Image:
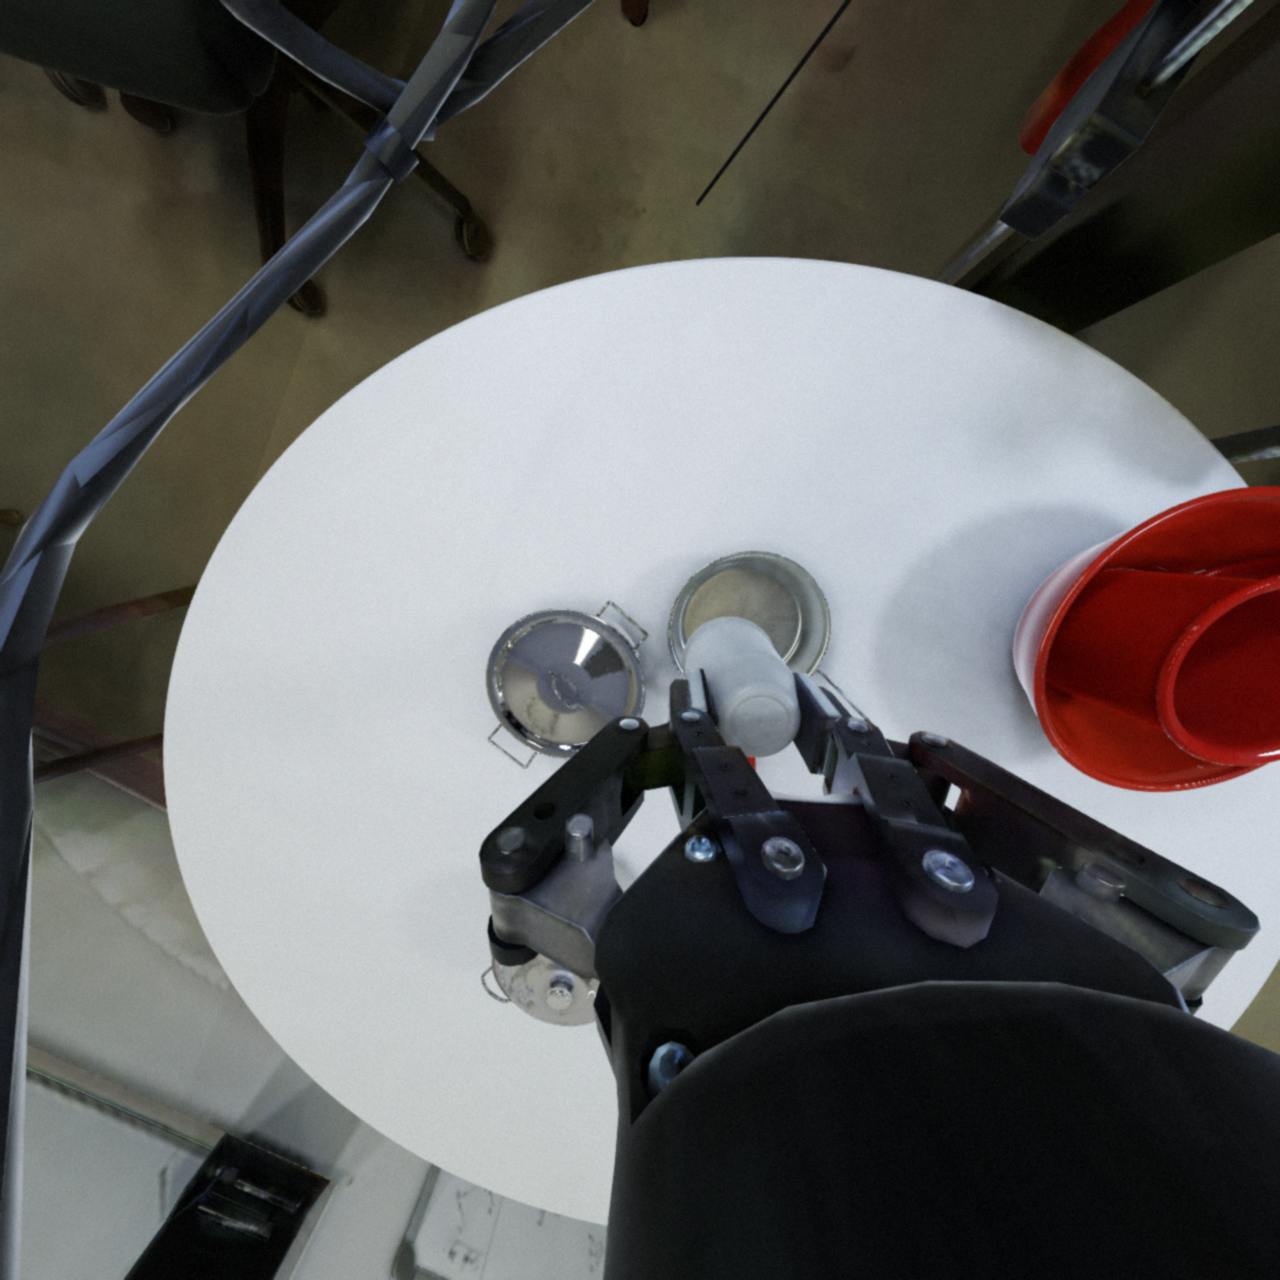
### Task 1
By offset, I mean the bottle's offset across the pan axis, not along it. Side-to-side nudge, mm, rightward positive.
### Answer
20 mm

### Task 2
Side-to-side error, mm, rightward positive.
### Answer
-20 mm

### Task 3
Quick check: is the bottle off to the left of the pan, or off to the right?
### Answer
It's off to the left.

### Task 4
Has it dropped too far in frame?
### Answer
Yes

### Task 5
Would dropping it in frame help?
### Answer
No
